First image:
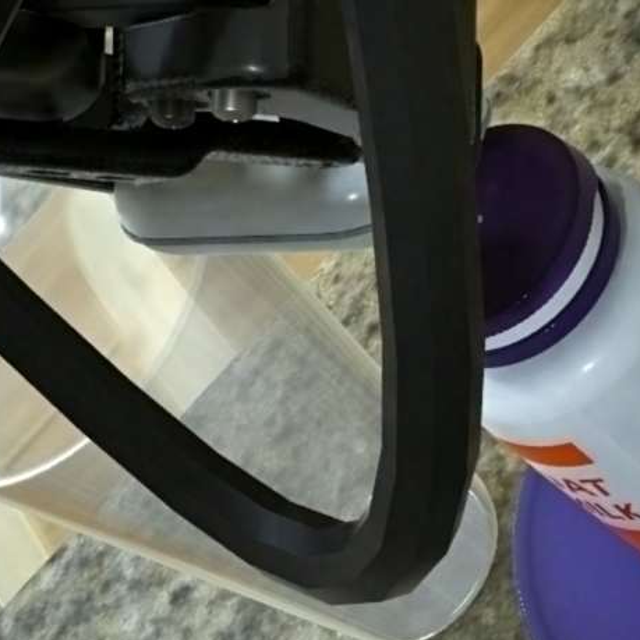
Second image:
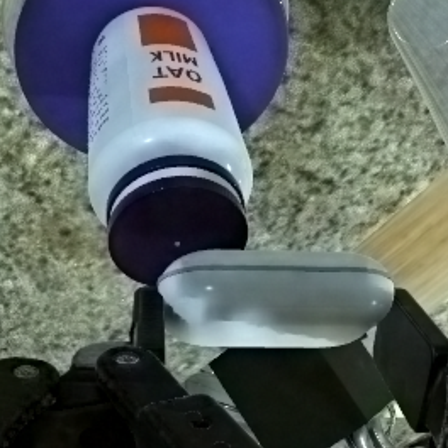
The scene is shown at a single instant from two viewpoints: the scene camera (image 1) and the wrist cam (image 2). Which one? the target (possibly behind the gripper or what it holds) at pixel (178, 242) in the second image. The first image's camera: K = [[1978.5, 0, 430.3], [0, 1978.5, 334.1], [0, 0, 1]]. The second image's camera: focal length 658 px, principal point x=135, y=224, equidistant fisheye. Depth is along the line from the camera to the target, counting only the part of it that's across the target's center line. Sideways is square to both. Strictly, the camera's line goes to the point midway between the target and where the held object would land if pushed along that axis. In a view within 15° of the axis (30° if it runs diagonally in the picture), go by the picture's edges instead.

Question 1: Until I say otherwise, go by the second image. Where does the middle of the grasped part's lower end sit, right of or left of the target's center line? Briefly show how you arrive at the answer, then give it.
Leading end at x=272, y=268, target at x=178, y=242
Gap along the axis ≈ 12.5 mm
Pushed straight on, it lands at x=262, y=236
Its miss has a component of 83.3 px right
Scale that way ≈ 3.66 px/mm
Offset = 83.3 / 3.66 = 22.8 mm
So: right
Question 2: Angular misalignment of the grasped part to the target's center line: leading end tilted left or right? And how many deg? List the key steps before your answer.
Leading end at x=272, y=268
10 mm back along its center line: x=272, y=305
If it were straight, that would be at x=279, y=297
The difference has a component of 7.8 px left
At about 3.9 px/mm, that's 7.8 / 3.9 = 2.0 mm
Its back end leans asin(2.0 / 10) = 12° that way, so its leading end points right
So: right, 12°
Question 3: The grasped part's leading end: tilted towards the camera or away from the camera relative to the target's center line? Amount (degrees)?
towards, 25°
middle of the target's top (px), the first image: x=475, y=223
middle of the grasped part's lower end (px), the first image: x=318, y=199
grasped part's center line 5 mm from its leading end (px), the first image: x=308, y=174
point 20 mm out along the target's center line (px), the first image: x=407, y=159
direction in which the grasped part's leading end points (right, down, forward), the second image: [0.04, -0.93, 0.37]
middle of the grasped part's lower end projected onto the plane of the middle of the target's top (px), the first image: x=361, y=236
